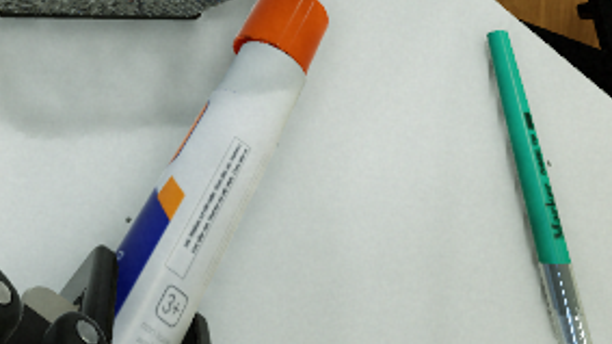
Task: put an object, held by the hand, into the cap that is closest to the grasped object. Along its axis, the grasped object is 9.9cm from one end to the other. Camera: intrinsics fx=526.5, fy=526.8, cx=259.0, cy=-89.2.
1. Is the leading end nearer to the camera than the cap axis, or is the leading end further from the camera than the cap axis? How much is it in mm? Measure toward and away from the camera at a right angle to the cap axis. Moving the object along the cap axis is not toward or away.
0.6 mm nearer
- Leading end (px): (272, 65)
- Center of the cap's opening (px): (267, 61)
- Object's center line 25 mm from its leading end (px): (237, 130)
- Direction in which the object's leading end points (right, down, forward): [0.46, -0.62, 0.63]
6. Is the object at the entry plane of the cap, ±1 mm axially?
Yes
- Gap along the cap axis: 0.6 mm
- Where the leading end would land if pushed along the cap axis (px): (273, 64)
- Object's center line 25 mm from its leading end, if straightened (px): (239, 132)
